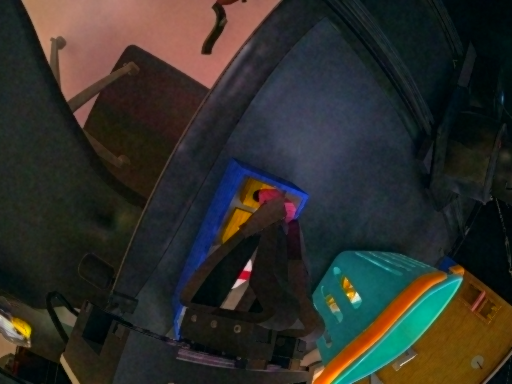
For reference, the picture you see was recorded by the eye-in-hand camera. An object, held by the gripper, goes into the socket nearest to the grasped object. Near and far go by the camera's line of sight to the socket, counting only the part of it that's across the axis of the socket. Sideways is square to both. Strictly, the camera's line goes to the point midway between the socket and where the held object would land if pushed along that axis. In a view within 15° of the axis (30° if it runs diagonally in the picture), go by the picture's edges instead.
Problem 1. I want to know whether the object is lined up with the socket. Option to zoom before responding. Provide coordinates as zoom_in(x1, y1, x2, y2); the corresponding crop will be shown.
zoom_in(200, 140, 300, 240)
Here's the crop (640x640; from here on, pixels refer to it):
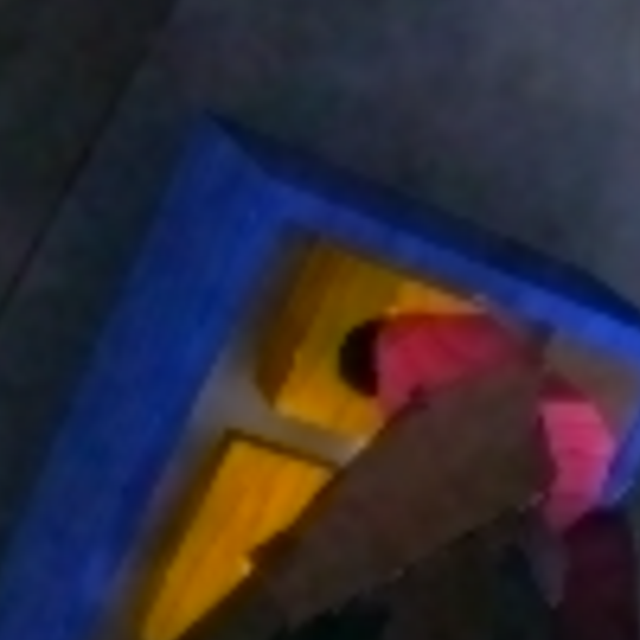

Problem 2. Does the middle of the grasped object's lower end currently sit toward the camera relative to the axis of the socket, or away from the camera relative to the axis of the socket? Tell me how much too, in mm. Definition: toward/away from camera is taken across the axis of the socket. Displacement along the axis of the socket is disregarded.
toward, 5 mm

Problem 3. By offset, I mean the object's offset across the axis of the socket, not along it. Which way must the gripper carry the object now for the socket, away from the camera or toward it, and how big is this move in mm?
Away from the camera, 5 mm.

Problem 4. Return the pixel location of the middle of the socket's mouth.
(381, 359)

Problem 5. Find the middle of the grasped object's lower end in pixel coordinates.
(404, 340)

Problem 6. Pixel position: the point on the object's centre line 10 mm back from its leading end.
(441, 377)

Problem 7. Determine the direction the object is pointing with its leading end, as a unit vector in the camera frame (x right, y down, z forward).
[-0.40, -0.41, 0.82]

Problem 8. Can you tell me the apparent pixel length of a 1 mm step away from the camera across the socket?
6.8

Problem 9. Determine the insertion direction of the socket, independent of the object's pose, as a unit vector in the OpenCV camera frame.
[-0.33, -0.38, 0.87]

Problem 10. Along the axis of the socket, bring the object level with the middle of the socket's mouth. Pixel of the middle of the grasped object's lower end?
(379, 314)
